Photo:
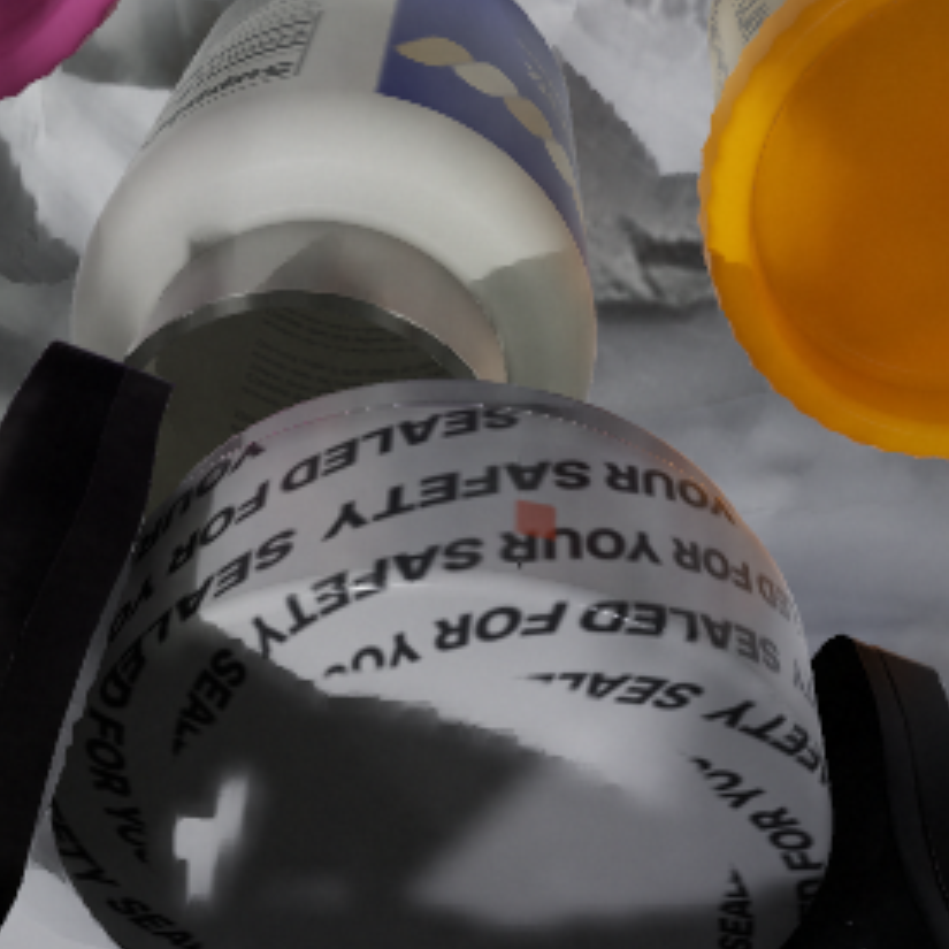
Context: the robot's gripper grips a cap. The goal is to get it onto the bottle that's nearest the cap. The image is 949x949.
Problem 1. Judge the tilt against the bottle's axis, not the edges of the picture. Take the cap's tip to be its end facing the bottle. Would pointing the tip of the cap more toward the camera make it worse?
Yes

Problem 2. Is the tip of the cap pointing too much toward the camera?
Yes

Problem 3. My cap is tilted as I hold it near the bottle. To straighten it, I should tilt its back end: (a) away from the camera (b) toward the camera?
b

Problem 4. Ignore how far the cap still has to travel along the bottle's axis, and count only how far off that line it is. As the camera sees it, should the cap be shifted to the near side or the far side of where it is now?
the far side

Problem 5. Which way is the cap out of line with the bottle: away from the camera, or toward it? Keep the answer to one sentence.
It is out of line toward the camera.

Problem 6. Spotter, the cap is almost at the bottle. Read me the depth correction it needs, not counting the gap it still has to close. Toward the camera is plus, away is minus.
-8.6 mm

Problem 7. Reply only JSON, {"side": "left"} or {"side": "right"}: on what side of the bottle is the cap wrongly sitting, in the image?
{"side": "right"}

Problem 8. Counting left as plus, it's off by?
-11.0 mm
